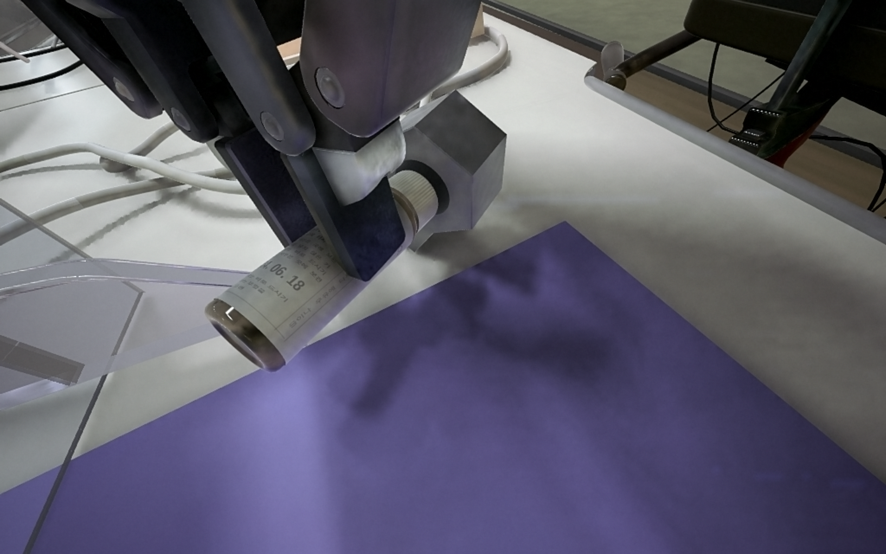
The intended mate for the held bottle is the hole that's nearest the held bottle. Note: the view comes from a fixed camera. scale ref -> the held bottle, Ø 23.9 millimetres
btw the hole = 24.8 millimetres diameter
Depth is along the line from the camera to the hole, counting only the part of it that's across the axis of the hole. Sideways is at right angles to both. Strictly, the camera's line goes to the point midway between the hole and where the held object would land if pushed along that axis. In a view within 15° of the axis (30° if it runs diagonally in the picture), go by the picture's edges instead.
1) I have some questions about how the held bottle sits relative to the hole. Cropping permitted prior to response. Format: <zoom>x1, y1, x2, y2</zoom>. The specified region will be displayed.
<zoom>220, 80, 580, 440</zoom>
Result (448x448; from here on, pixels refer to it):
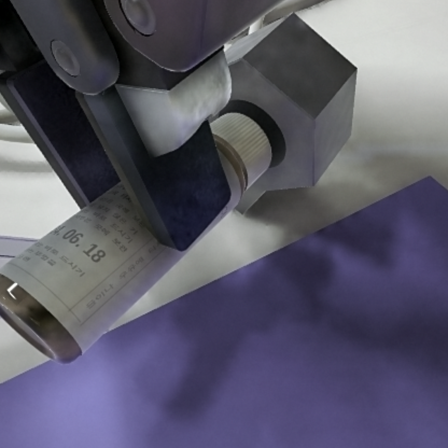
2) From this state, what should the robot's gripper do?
Tilt the held bottle's back end 5.3 degrees to the right and 4.8 degrees further from the camera, pivoting on its leading end. Shift the held bottle 0.5 mm nearer to the camera. Then guide it straight in.
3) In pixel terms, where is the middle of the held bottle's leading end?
x=244, y=143
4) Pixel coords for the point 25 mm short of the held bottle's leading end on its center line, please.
x=192, y=187
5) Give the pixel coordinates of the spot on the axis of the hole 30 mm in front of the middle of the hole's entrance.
x=193, y=198
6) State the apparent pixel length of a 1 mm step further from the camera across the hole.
2.0
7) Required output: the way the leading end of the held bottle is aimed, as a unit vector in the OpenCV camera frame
[0.53, -0.62, 0.58]
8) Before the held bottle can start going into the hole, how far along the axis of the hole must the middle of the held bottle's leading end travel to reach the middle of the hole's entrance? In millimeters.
3.8 mm
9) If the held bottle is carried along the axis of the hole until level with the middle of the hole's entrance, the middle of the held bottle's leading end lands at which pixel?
x=250, y=136
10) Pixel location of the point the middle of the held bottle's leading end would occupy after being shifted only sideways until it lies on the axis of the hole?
x=244, y=143
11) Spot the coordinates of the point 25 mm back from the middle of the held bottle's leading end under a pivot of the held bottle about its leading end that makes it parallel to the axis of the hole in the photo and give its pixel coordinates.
x=195, y=196
